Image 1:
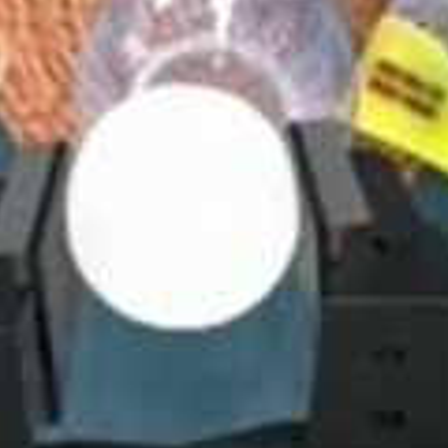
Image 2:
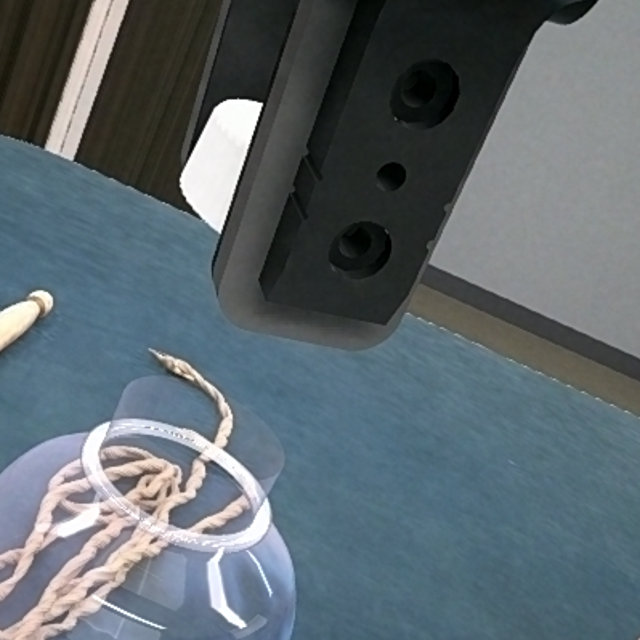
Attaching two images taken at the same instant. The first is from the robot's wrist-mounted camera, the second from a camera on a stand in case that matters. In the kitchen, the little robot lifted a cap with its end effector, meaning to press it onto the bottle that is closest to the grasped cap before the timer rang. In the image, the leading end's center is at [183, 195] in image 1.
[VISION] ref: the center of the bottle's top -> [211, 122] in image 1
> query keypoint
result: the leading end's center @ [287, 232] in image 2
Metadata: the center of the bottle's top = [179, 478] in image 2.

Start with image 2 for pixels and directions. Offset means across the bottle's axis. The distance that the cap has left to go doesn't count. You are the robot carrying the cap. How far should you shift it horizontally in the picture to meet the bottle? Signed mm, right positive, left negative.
+1 mm
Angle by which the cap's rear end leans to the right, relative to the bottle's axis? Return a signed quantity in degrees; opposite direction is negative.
+3
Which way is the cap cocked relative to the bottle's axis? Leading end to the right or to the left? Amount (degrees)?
left, 3°
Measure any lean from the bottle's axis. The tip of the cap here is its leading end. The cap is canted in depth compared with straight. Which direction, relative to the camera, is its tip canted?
Away from the camera
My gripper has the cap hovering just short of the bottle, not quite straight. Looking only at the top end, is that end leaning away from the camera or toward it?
Toward the camera.
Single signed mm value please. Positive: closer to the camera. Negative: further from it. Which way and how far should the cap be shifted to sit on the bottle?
2
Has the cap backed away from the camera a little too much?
Yes
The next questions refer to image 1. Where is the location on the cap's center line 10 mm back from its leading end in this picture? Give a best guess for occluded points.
[182, 214]
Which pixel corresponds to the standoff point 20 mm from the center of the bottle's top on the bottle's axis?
[207, 153]
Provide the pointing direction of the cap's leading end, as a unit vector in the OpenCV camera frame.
[-0.03, -0.10, 0.99]
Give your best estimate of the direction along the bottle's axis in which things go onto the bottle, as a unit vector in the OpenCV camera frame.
[0.02, -0.13, 0.99]
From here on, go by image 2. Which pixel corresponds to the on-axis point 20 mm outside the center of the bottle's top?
[233, 366]
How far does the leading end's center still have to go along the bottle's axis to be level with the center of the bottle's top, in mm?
39 mm
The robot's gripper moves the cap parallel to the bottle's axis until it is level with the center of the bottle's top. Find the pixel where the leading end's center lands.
[174, 466]
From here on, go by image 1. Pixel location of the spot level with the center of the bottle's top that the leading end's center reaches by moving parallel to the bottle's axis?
[196, 126]
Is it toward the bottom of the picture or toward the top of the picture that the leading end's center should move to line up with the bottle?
up
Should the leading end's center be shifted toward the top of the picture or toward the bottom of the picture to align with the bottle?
up
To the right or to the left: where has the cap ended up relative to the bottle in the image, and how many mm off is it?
To the left, 3 mm
